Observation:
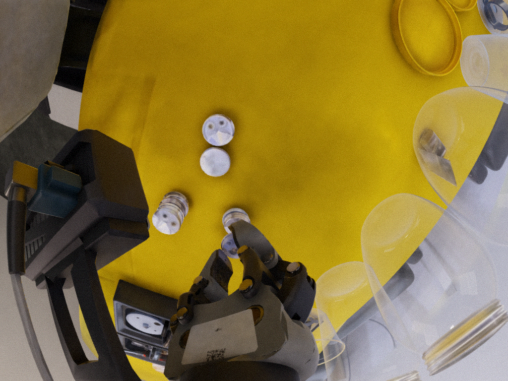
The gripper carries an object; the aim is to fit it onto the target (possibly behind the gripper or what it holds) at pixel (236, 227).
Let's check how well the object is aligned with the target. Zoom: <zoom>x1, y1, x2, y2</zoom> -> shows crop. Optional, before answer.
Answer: <zoom>180, 200, 280, 300</zoom>
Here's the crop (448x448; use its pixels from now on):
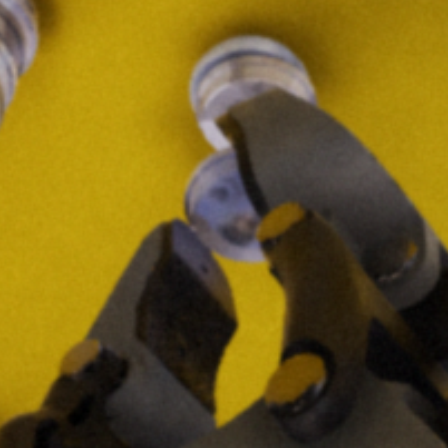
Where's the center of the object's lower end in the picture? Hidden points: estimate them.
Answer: (251, 196)
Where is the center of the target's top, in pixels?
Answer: (255, 122)
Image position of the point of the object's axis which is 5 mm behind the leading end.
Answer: (252, 212)
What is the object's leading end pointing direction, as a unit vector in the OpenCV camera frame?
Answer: [-0.10, -0.41, 0.91]
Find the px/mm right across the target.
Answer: 4.8
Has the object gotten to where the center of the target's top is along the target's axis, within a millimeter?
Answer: no
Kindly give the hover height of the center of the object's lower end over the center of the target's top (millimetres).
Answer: 21.3
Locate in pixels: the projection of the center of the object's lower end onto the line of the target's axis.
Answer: (252, 190)
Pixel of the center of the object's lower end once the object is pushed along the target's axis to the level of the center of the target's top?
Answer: (254, 128)
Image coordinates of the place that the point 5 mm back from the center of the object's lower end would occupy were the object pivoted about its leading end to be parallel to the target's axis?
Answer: (250, 213)
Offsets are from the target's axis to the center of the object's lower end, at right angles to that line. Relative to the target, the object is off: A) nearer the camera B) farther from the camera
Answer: B
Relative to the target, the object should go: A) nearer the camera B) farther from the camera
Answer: A
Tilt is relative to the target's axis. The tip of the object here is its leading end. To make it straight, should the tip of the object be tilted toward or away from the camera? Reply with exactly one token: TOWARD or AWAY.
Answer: TOWARD
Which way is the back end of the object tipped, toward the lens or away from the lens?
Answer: Toward the lens
